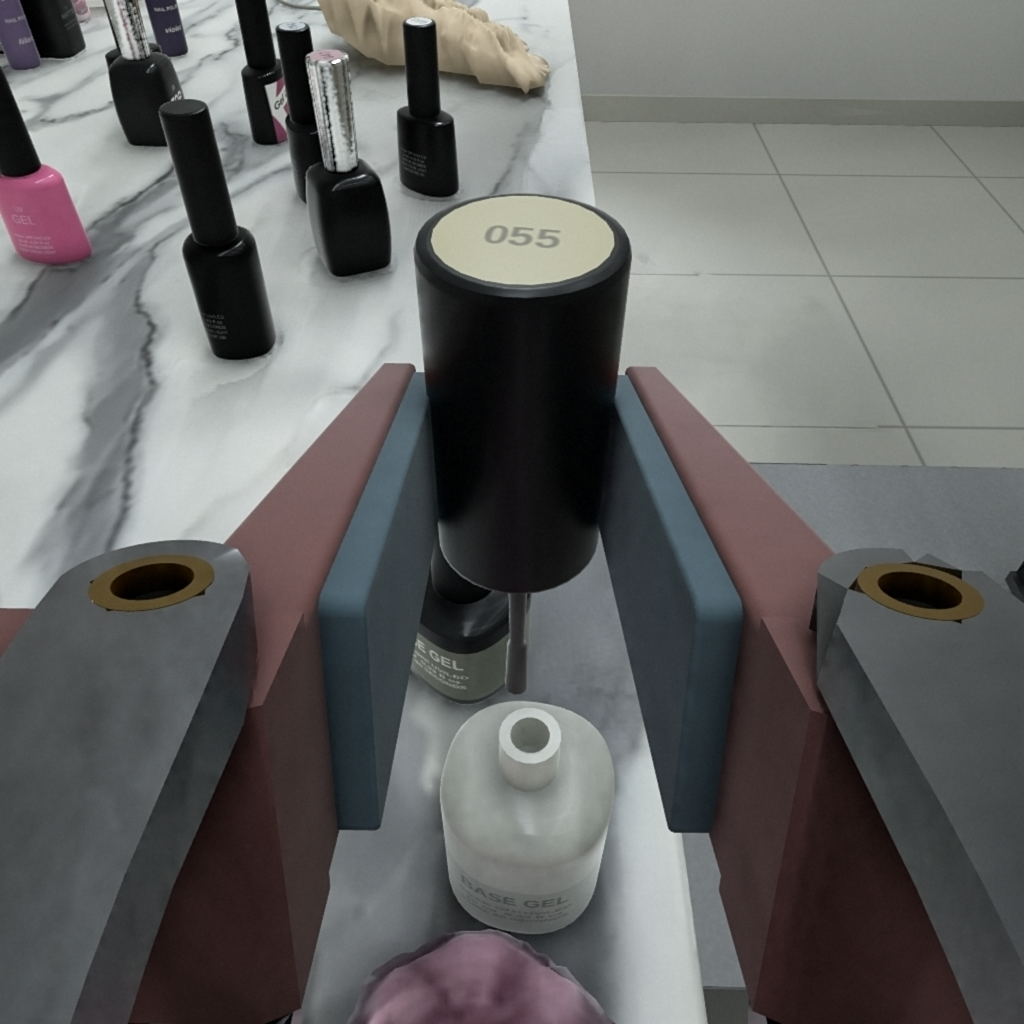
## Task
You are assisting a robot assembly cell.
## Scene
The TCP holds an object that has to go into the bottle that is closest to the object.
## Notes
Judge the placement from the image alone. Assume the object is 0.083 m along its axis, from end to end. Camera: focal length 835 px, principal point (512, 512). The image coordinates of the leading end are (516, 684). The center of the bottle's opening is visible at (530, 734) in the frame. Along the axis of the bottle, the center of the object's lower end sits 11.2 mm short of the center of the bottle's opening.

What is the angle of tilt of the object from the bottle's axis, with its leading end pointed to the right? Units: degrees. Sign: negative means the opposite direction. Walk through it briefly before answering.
Leading end at (516, 684)
50 mm back along its center line: (519, 472)
If it were straight, that would be at (521, 472)
The difference has a component of 2.2 px to the left
At about 7.68 px/mm, that's 2.2 / 7.68 = 0.3 mm
Its back end leans asin(0.3 / 50) = 0° that way
Final answer: 0
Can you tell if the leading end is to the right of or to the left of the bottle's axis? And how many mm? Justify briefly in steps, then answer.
Leading end at (516, 684), bottle at (530, 734)
Gap along the axis ≈ 11.2 mm
Pushed straight in, it lands at (515, 718)
Its miss has a component of 14.9 px to the left
Scale that way ≈ 5.52 px/mm
Offset = 14.9 / 5.52 = 2.7 mm
Final answer: 2.7 mm left
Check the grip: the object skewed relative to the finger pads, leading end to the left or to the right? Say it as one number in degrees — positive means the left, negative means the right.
-1
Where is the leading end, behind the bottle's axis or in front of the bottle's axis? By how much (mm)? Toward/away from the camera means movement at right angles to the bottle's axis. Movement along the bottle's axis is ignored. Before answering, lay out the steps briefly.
Leading end at (516, 684), bottle at (530, 734)
Gap along the axis ≈ 11.2 mm
Pushed straight in, it lands at (515, 718)
Its miss has a component of 15.6 px away from the viewer
Scale that way ≈ 4.93 px/mm
Offset = 15.6 / 4.93 = 3.2 mm
Final answer: 3.2 mm behind
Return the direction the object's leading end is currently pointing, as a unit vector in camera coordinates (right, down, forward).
[0.00, 0.70, 0.71]
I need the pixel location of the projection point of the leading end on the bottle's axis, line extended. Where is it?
(531, 701)
